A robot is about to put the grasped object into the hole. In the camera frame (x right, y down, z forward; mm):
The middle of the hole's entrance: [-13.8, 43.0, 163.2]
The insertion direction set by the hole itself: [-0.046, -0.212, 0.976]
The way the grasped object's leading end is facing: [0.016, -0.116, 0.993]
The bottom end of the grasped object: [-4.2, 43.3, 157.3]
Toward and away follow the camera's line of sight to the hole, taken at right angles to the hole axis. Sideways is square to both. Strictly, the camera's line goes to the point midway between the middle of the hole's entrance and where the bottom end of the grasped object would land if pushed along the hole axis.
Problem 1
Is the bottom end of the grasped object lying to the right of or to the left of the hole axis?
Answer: right

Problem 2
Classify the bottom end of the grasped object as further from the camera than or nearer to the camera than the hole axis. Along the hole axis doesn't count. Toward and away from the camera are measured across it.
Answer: nearer

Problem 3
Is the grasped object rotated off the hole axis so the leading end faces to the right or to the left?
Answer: right

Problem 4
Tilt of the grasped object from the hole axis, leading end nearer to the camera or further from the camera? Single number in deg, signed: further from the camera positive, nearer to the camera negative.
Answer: 5.5
